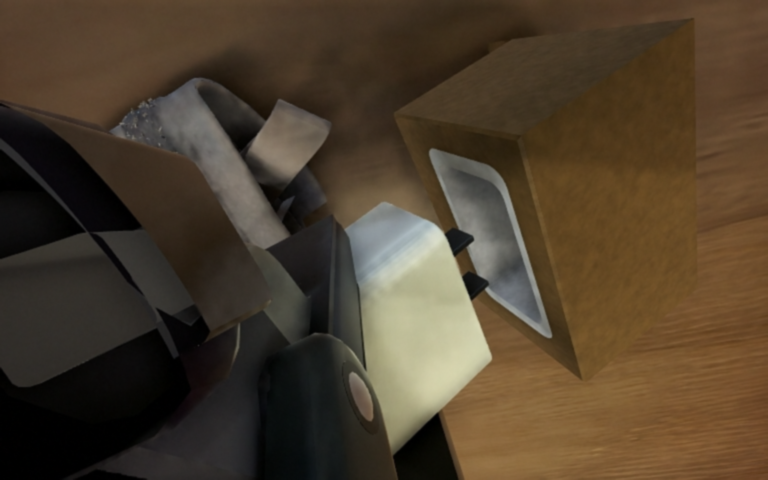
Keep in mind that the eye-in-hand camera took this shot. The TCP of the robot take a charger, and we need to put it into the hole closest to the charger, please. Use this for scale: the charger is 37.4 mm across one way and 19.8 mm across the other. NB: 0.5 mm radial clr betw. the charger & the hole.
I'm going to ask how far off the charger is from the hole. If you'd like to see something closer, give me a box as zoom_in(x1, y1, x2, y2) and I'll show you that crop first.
zoom_in(320, 100, 620, 400)
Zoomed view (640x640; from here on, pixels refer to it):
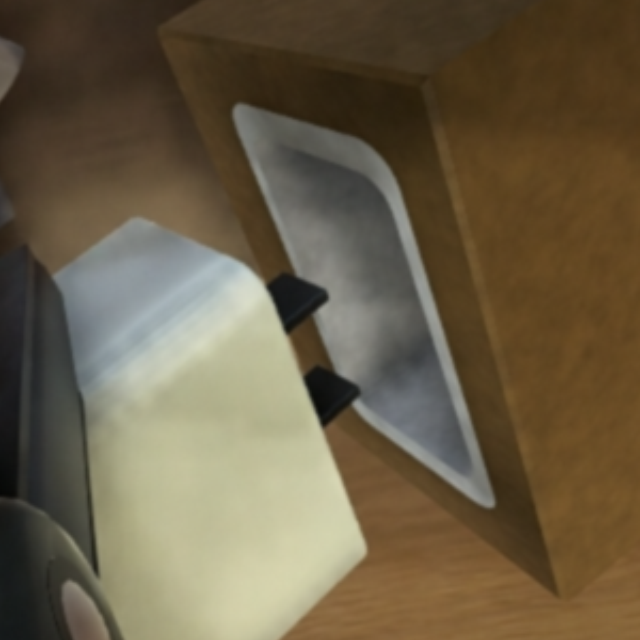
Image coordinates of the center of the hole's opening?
(364, 312)
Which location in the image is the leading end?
(323, 333)
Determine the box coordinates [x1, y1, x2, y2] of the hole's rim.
[245, 131, 480, 489]
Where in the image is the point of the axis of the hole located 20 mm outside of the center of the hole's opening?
(206, 427)
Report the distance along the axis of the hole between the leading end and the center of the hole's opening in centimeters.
0.6 cm
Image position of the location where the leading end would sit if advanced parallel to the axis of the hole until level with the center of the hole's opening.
(367, 301)
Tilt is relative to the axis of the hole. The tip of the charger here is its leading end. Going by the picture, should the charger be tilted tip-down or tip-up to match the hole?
tip-down
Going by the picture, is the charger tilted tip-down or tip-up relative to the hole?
tip-up
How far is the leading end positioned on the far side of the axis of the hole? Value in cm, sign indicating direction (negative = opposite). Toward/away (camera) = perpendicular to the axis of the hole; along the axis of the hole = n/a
-0.2
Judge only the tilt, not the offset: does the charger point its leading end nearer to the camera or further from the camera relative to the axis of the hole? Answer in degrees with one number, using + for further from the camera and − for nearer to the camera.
6
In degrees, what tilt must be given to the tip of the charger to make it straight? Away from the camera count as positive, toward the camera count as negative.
-6°
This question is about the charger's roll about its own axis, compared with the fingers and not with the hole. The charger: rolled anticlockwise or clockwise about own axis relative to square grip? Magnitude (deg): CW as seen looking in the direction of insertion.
Clockwise, 8 degrees
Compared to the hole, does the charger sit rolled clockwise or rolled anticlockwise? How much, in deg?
Clockwise, 2 degrees
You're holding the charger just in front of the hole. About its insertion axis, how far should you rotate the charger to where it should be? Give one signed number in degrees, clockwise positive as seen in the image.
-2°
